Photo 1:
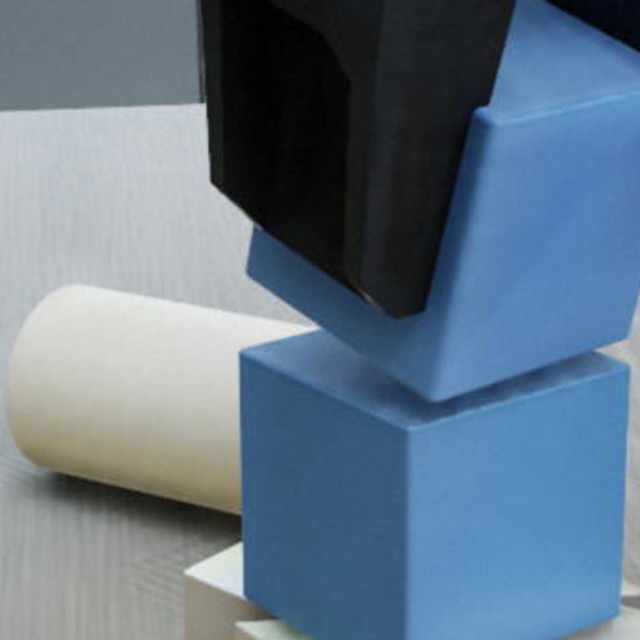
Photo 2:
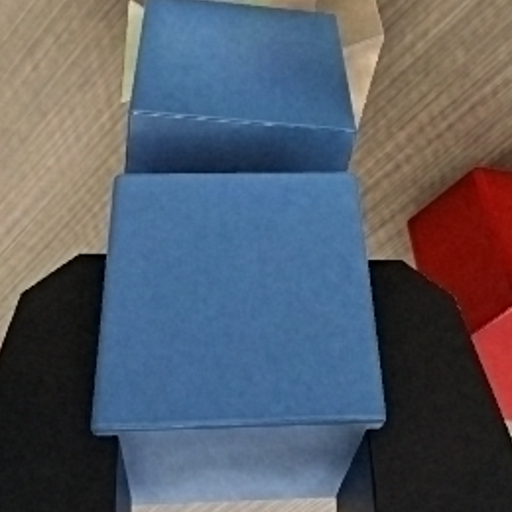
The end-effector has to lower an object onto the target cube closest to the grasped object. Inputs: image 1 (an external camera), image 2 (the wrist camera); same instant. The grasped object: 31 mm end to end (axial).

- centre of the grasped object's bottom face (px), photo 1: (437, 307)
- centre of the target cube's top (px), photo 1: (432, 354)
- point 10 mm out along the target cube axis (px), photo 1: (432, 264)
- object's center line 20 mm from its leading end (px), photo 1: (474, 136)
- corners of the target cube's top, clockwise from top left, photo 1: (233, 348), (453, 292), (635, 359), (408, 426)
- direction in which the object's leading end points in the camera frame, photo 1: [-0.18, 0.85, 0.50]
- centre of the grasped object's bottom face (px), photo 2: (235, 230)
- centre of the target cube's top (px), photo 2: (232, 203)
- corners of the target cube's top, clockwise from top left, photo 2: (127, 109), (359, 131), (320, 282), (116, 267)
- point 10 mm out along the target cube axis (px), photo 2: (231, 256)
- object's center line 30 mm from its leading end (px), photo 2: (238, 460)
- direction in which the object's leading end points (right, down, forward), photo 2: [-0.05, -0.77, 0.64]
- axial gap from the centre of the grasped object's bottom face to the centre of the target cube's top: 5.1 mm
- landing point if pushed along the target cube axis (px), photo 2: (235, 204)
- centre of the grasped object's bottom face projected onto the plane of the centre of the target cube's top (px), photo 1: (437, 353)
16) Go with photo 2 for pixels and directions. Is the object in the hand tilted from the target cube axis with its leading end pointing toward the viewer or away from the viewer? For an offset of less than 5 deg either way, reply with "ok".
toward
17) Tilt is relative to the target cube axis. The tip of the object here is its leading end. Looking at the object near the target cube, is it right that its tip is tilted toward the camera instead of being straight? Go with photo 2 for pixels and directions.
Yes
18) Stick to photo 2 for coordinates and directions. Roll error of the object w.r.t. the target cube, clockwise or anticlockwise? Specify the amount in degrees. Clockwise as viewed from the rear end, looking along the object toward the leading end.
anticlockwise, 6 deg
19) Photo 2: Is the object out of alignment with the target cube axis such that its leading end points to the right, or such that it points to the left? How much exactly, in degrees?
left, 1 deg
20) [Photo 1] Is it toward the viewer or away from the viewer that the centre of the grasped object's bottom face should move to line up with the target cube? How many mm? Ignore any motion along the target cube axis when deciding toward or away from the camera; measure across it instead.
toward, 0.2 mm
